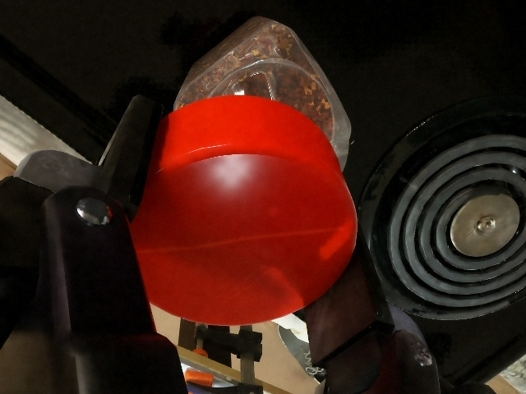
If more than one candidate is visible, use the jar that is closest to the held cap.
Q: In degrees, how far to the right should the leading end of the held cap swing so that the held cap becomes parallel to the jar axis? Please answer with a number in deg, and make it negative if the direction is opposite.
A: -3
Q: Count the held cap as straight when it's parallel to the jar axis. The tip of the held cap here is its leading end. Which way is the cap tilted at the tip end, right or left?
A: Right
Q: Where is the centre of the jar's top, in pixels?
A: [275, 150]
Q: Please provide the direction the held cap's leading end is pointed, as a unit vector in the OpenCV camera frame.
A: [-0.10, -0.60, 0.80]
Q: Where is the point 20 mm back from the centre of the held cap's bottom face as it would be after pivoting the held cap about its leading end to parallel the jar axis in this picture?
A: [238, 229]
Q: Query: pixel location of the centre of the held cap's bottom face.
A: [234, 193]
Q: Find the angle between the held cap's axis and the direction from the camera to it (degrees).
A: 36 degrees
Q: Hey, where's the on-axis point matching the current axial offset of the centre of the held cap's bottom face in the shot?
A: [290, 188]
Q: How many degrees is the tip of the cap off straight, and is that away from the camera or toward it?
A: 12°, toward the camera
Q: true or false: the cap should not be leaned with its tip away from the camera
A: false
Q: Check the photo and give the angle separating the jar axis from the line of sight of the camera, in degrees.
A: 20 degrees
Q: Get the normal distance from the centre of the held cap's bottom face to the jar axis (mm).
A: 15 mm
